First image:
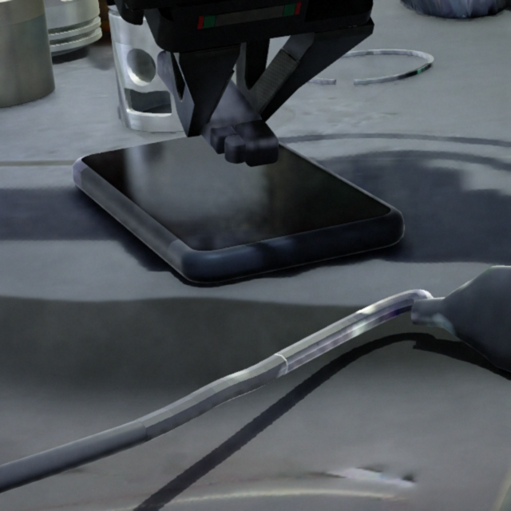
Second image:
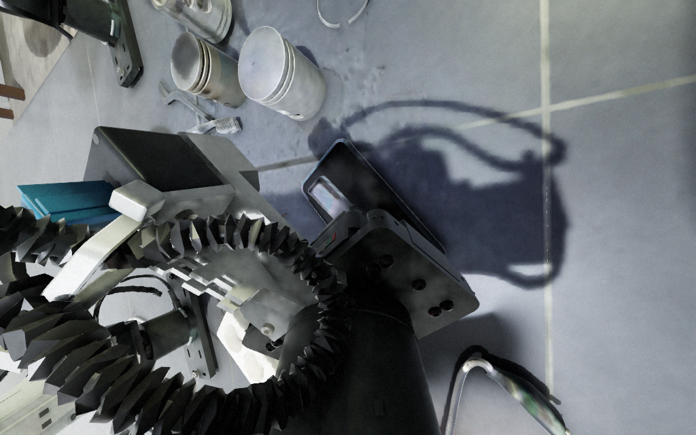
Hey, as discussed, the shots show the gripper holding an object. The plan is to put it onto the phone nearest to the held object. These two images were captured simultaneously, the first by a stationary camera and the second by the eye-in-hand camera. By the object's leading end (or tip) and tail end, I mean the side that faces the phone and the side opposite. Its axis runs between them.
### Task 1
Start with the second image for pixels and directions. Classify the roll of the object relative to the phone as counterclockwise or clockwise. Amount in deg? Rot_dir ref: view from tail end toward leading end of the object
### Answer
Clockwise, 1°
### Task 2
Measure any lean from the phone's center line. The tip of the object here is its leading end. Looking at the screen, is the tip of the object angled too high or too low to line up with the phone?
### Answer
Too high
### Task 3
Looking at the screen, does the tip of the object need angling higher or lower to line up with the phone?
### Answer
Lower
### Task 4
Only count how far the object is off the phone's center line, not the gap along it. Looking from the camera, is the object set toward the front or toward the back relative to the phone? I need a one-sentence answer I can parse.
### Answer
It is set toward the back.
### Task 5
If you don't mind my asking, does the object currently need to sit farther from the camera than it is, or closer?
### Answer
closer
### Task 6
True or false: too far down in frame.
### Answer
False
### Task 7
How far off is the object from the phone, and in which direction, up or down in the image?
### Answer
6 mm up
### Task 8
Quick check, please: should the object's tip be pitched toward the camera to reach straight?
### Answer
Yes
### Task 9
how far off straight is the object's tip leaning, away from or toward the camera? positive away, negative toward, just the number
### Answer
+8°
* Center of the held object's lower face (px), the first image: [215, 118]
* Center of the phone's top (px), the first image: [224, 182]
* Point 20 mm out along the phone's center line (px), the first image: [219, 127]
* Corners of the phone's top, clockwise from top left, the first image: [67, 156], [251, 122], [409, 212], [191, 257]
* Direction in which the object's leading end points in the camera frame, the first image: [-0.01, 0.85, 0.52]
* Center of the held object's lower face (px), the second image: [348, 213]
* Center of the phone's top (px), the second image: [361, 217]
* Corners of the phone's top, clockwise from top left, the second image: [340, 134], [449, 257], [383, 301], [297, 187]
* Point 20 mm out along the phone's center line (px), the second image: [352, 219]
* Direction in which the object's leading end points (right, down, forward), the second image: [0.27, -0.29, 0.92]
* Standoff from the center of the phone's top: 22 mm
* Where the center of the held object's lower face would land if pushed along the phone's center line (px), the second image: [358, 211]
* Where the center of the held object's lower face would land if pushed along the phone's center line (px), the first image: [221, 178]
